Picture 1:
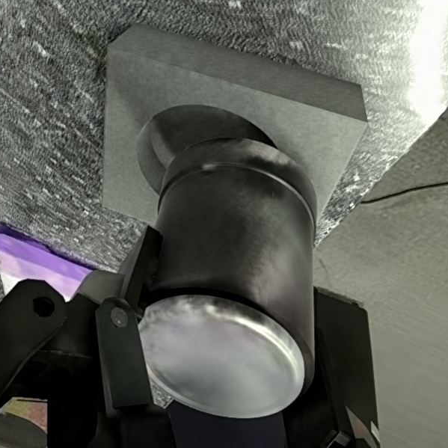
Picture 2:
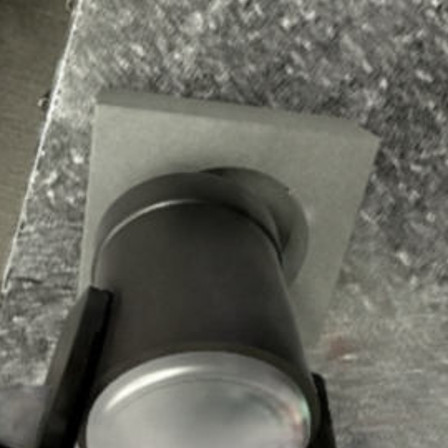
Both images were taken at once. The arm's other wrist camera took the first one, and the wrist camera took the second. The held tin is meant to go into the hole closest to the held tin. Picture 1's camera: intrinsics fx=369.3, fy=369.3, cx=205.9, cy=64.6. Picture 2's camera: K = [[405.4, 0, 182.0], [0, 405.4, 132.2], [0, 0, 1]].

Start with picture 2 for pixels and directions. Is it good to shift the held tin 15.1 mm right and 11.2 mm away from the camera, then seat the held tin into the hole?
Not yet. Tilt the held tin's back end 5° right and 4° toward the camera, pivoting on its leading end. Then make that move, and slide it straight in.
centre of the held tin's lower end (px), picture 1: (237,200)
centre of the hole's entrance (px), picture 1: (208,169)
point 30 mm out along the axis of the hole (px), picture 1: (190,215)
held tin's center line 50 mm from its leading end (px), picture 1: (222,298)
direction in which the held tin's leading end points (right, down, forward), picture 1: [0.19, -0.38, 0.90]
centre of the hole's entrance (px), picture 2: (222,250)
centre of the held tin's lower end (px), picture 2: (186,252)
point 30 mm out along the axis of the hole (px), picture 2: (239,296)
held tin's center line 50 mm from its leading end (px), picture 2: (195,364)
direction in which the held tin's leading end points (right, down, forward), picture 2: [-0.04, -0.39, 0.92]
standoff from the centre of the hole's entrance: 10.0 mm
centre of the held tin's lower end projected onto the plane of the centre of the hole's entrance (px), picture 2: (183,239)
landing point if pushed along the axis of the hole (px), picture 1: (240,185)
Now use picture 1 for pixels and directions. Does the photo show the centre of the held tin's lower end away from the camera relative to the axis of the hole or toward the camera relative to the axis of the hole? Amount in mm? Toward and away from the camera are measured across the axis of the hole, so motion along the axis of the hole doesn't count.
away, 3.7 mm
